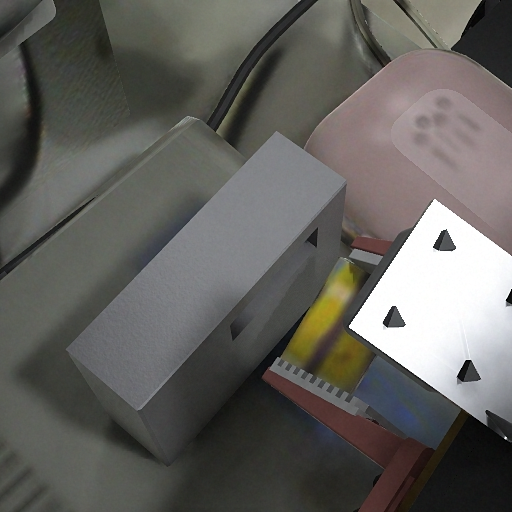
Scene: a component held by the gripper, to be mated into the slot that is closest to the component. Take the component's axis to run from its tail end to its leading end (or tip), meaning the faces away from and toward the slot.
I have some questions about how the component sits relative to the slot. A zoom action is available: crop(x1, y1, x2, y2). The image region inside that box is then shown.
crop(180, 180, 390, 390)
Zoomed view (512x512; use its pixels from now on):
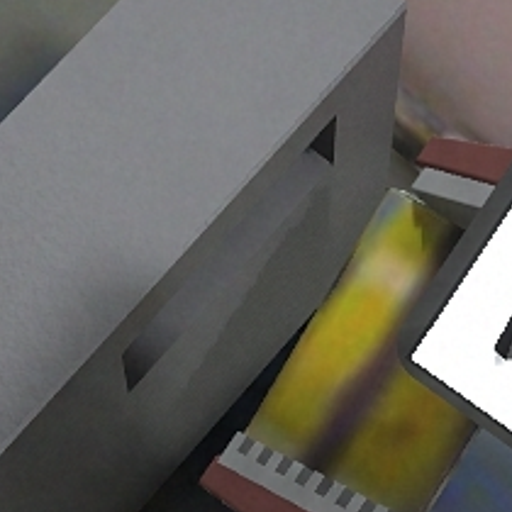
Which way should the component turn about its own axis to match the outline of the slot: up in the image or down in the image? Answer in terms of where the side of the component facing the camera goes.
Up
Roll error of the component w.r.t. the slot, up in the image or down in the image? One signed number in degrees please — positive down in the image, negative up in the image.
24
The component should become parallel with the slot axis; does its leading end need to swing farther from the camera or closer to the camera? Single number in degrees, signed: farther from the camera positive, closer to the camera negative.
4
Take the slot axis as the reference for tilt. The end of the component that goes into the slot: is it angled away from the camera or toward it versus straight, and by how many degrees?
Toward the camera, 4°
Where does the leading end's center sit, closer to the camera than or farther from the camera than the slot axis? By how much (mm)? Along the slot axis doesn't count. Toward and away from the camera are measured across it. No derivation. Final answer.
Farther, 0.1 mm
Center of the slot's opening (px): (232, 254)
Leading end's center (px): (319, 316)
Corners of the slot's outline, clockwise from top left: (336, 113), (333, 165), (128, 394), (121, 352)
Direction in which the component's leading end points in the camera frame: [-0.84, -0.51, 0.22]
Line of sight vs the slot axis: 75 degrees
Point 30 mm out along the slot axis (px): (435, 409)
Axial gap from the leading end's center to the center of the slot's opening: 12.8 mm
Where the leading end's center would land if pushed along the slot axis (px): (234, 251)
